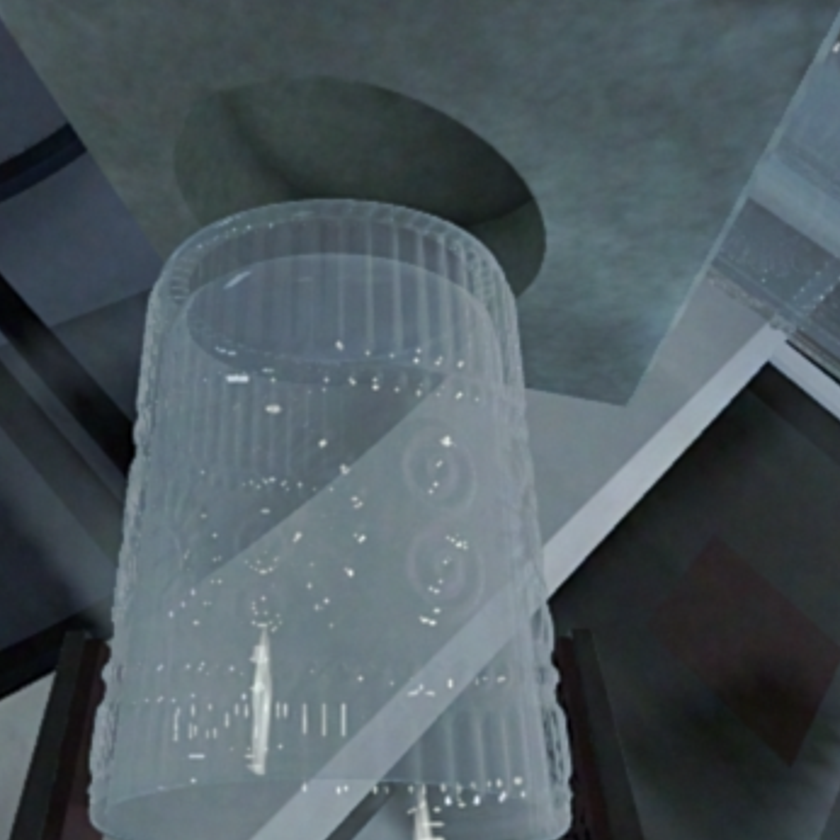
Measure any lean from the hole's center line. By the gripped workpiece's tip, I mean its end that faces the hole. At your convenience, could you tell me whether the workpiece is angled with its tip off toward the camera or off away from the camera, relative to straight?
Away

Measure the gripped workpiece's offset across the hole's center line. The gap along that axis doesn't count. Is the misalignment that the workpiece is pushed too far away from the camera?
Yes

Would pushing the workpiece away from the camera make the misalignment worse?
Yes

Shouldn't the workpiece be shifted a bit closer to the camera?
Yes

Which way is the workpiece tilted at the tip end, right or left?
Left

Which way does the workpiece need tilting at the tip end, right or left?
Right
